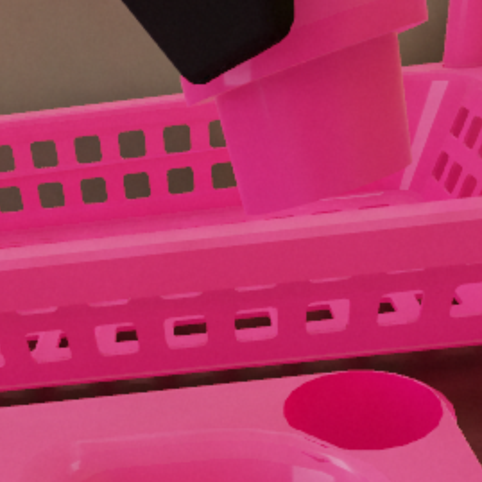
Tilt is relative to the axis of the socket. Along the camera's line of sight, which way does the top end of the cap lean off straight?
Away from the camera

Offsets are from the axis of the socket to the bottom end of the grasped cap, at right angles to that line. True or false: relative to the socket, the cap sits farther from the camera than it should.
True

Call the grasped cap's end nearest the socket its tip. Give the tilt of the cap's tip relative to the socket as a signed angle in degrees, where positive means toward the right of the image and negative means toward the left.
+13.1°

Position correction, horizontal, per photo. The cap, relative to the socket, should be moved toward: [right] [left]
Right

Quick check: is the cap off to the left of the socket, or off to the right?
It's off to the left.
